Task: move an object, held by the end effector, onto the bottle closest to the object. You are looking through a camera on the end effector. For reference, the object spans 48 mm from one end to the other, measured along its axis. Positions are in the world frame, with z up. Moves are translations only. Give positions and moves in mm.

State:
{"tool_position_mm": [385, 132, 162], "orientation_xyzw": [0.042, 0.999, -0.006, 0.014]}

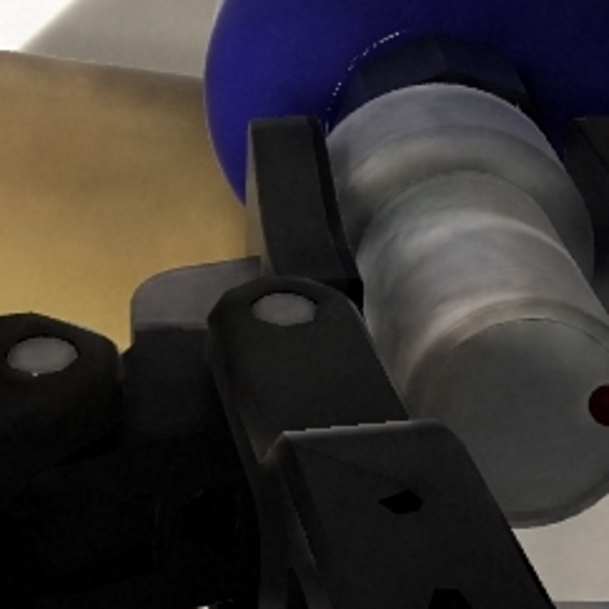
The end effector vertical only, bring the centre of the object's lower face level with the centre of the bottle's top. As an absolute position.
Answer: [385, 132, 160]
